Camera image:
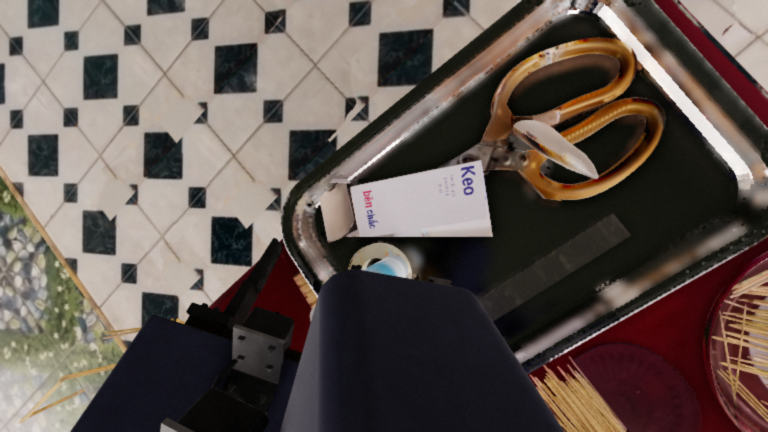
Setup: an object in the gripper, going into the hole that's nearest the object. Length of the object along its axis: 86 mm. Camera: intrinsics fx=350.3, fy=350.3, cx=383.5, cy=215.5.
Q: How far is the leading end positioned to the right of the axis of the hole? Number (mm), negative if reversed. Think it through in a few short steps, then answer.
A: Leading end at [394, 268], hole at [377, 275]
Gap along the axis ≈ 9.5 mm
Pushed straight in, it lands at [397, 266]
Its miss has a component of 19.9 px to the right
Scale that way ≈ 1.28 px/mm
Offset = 19.9 / 1.28 = 15.5 mm
=> 15.5
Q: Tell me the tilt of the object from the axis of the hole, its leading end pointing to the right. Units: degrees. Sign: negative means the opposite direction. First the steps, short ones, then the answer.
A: Leading end at [394, 268]
10 mm back along its center line: [388, 273]
If it were straight, that would be at [392, 270]
The difference has a component of 3.5 px to the left
At about 1.39 px/mm, that's 3.5 / 1.39 = 2.5 mm
Its back end leans asin(2.5 / 10) = 14° that way, so its leading end points to the right
=> 14
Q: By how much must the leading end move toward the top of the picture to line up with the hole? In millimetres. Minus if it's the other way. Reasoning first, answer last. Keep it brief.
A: Leading end at [394, 268], hole at [377, 275]
Gap along the axis ≈ 9.5 mm
Pushed straight in, it lands at [397, 266]
Its miss has a component of 10.3 px toward the top of the picture
Scale that way ≈ 1.31 px/mm
Offset = 10.3 / 1.31 = 7.9 mm
=> -7.9
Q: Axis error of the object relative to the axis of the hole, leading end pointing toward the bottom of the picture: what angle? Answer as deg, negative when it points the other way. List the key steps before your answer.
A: Leading end at [394, 268]
10 mm back along its center line: [388, 273]
If it were straight, that would be at [392, 270]
The difference has a component of 2.4 px toward the bottom of the picture
At about 1.42 px/mm, that's 2.4 / 1.42 = 1.7 mm
Its back end leans asin(1.7 / 10) = 10° that way, so its leading end points toward the top of the picture
=> -10
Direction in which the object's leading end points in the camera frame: [0.46, -0.18, 0.87]
